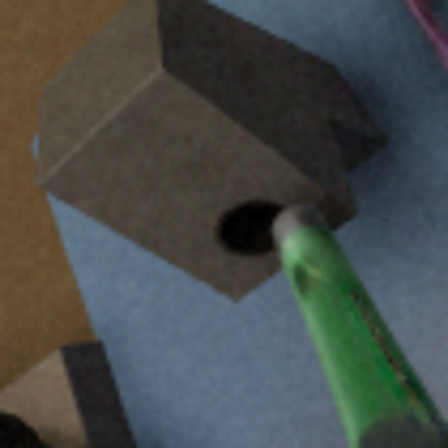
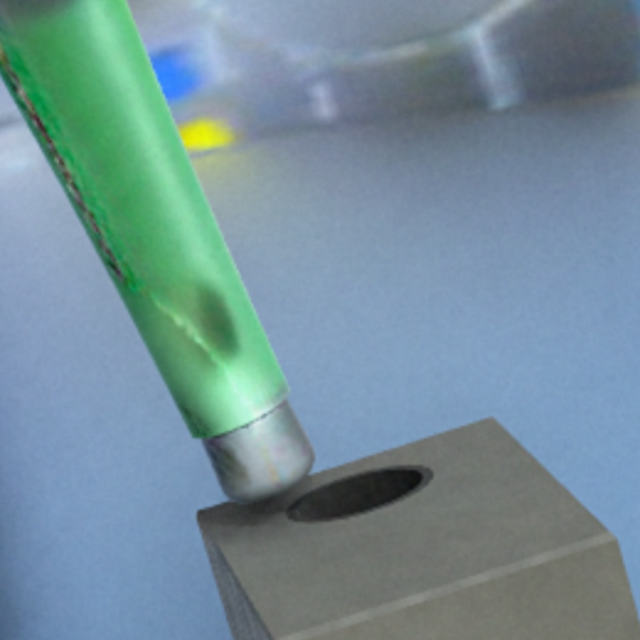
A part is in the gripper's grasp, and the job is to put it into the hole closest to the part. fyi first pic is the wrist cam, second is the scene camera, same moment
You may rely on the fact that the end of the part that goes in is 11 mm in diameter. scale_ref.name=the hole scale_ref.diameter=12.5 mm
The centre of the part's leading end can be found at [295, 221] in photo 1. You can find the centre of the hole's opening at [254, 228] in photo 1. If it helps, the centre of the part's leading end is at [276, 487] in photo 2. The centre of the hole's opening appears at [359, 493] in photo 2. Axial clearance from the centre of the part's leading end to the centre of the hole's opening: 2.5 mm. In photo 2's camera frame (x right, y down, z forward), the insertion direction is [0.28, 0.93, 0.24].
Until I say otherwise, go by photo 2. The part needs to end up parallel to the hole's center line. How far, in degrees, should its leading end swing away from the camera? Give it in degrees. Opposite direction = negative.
1
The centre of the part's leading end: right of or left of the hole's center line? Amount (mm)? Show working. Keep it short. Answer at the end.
Leading end at [276, 487], hole at [359, 493]
Gap along the axis ≈ 2.5 mm
Pushed straight in, it lands at [283, 511]
Its miss has a component of 78.3 px left
Scale that way ≈ 10.45 px/mm
Offset = 78.3 / 10.45 = 7.5 mm
So: Left, 7.5 mm
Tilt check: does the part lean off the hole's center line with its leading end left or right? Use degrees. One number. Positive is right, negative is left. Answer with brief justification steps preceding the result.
Leading end at [276, 487]
30 mm back along its center line: [142, 207]
If it were straight, that would be at [188, 191]
The difference has a component of 49.4 px left
At about 10.63 px/mm, that's 49.4 / 10.63 = 4.6 mm
Its rear end leans asin(4.6 / 30) = 9° that way, so its leading end points right
So: 9
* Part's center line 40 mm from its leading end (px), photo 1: [374, 384]
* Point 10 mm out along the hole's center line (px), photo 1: [262, 267]
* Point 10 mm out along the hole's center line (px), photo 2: [331, 396]
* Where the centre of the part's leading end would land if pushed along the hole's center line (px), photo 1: [292, 212]
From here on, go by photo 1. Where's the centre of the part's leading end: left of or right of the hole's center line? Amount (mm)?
Right, 7.4 mm
